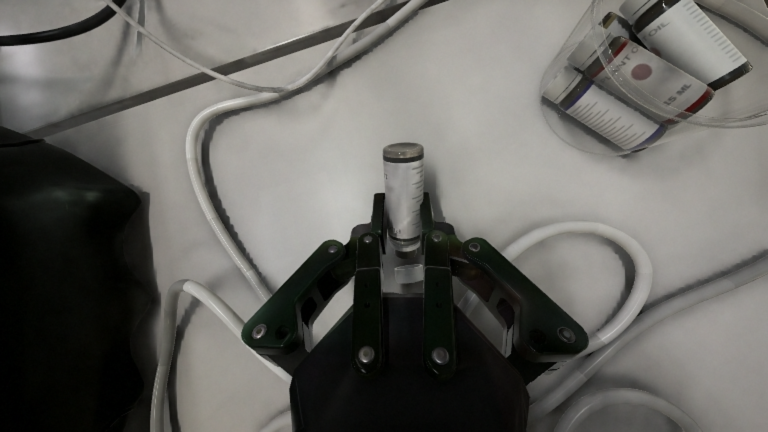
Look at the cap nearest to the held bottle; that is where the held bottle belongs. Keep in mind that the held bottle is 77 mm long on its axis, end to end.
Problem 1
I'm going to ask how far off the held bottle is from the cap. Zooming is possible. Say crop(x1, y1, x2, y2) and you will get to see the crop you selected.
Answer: crop(350, 160, 480, 290)
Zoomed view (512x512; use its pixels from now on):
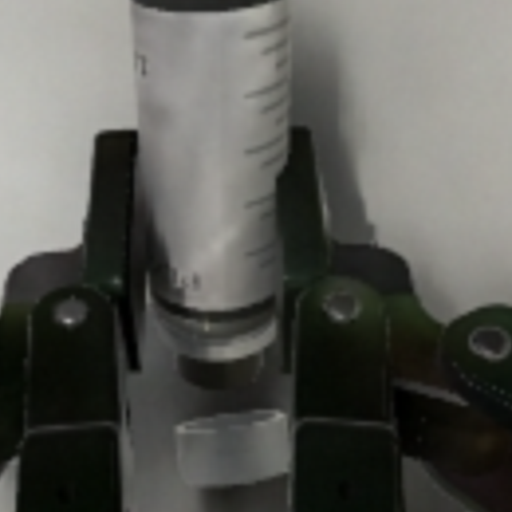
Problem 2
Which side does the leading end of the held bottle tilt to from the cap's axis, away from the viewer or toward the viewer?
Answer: away
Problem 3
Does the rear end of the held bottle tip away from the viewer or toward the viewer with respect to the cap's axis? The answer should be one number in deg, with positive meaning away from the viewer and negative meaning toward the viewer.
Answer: -34
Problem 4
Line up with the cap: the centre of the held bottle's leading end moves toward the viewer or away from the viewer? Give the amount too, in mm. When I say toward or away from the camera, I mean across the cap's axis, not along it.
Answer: Can't tell exactly from this view: somewhere between 11 mm toward and 12 mm away. I'd look again from closer, or from another side.
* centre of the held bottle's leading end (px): (218, 363)
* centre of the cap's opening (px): (229, 421)
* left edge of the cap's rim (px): (183, 427)
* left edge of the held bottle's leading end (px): (174, 365)
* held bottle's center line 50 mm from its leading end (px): (212, 114)
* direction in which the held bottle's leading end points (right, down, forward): [0.06, 0.87, 0.49]
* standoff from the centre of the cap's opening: 12 mm
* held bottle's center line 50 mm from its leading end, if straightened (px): (179, 100)
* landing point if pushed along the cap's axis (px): (228, 428)
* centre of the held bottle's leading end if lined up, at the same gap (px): (220, 359)
